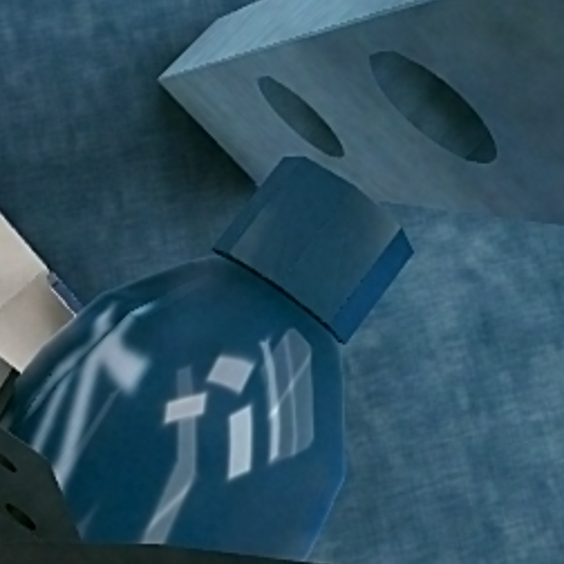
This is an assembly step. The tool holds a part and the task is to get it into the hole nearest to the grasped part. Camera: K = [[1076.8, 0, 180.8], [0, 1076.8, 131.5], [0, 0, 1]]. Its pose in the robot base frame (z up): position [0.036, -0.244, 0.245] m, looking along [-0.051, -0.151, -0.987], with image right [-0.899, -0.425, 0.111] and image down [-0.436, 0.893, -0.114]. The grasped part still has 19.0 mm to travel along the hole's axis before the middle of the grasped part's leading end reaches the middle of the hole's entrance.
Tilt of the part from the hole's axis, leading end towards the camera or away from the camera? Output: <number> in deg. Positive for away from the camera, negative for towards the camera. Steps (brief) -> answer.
If it were straight, the part would be seen about 77° from end-on
It's seen about 78° from end-on
Its back end leans 78 - 77 = 1° away from the camera, so its leading end points towards the camera
=> -1
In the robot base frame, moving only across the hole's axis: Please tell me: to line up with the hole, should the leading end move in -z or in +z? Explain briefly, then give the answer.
Move right ≈ -0.7 mm, along [-0.93, 0.32, 0.16]
Move away from the camera ≈ 3.4 mm, along [-0.15, 0.05, -0.99]
z: -0.7 × 0.16 + 3.4 × -0.99 = -3.5 mm
=> -z
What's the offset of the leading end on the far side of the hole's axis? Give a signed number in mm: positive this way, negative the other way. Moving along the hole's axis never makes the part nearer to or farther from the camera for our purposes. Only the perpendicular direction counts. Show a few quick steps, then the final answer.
Leading end at [348, 202], hole at [430, 107]
Gap along the axis ≈ 19.0 mm
Pushed straight in, it lands at [440, 104]
Its miss has a component of 8.1 px towards the camera
Scale that way ≈ 2.39 px/mm
Offset = 8.1 / 2.39 = 3.4 mm
=> -3.4
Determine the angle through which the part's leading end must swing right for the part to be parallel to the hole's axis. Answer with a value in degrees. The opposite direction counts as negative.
6
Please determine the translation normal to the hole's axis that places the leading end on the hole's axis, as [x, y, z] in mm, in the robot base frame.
[0.1, 0.0, -3.4]
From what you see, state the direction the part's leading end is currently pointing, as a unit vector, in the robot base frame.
[-0.22, -0.98, -0.02]
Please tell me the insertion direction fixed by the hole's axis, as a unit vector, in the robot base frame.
[-0.32, -0.95, 0.00]
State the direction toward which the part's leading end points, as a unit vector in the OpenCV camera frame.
[0.61, -0.77, 0.17]
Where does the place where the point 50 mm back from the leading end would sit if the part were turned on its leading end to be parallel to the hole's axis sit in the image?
[88, 481]
